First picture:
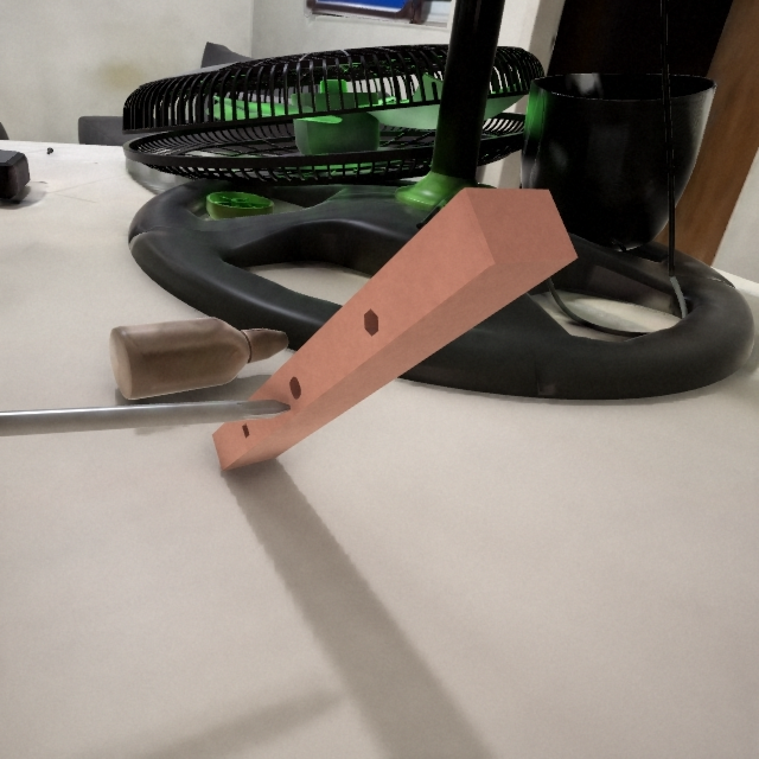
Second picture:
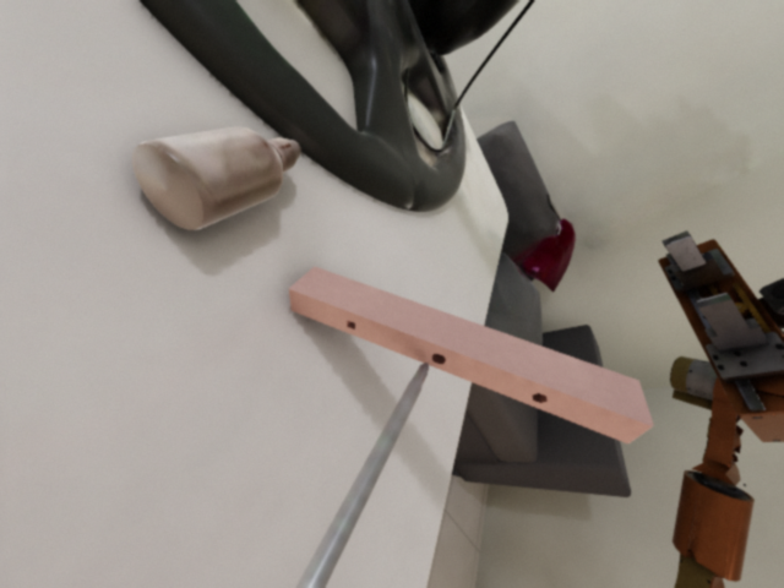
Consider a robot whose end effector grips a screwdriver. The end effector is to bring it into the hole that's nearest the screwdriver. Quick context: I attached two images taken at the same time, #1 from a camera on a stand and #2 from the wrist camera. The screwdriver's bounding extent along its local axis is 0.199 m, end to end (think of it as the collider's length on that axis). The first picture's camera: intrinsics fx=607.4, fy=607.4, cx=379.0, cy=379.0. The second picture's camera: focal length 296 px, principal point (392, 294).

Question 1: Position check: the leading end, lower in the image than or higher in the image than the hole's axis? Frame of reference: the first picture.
Lower

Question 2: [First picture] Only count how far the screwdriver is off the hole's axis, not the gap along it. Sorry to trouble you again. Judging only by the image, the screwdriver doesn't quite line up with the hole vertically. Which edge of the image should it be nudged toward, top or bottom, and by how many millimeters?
Top, 5.2 mm

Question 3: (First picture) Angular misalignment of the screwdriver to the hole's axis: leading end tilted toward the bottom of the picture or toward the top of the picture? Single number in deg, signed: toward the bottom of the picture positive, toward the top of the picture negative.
8

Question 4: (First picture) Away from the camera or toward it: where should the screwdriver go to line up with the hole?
Toward it

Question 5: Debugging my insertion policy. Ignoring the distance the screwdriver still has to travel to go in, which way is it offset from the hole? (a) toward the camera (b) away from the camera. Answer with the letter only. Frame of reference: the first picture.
b

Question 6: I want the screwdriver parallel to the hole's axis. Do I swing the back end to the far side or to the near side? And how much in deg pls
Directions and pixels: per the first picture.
Near side, 6 degrees

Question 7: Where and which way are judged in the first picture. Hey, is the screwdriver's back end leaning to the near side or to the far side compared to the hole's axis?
Far side
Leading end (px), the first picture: (289, 407)
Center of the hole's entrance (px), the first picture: (295, 387)
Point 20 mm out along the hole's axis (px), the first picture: (226, 401)
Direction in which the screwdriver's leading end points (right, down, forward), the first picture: [0.88, -0.03, 0.47]
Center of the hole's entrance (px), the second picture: (438, 359)
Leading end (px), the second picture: (427, 363)
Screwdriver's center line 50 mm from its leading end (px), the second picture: (378, 456)
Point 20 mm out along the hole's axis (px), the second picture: (426, 394)
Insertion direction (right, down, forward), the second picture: [0.37, -0.55, 0.75]
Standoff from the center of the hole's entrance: 1.3 mm
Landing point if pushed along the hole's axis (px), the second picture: (427, 361)
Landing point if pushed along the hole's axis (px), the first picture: (294, 407)

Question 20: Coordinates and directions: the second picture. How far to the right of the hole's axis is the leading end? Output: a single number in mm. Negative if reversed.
-4.1

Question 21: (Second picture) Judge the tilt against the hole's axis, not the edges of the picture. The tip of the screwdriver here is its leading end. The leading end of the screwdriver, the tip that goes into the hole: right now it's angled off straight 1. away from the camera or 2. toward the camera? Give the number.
1

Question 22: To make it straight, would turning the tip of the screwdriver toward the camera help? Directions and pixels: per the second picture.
Yes
